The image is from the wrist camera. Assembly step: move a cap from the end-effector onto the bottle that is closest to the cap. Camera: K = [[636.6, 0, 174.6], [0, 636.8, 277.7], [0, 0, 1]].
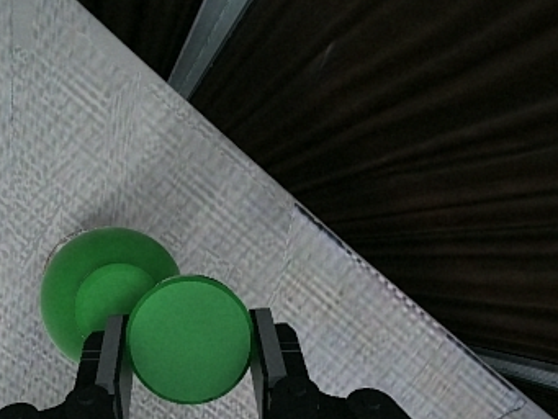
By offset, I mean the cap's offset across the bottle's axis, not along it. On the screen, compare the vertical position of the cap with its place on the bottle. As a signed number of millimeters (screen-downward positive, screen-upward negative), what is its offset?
+6.6 mm

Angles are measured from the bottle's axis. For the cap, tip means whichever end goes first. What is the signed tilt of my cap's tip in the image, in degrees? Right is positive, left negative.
9.5°

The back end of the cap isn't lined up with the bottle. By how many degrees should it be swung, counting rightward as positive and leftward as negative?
+9.5°

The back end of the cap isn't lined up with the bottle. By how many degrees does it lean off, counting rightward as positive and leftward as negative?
-9.5°

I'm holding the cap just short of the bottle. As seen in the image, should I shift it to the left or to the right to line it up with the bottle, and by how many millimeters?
To the left, 22.0 mm
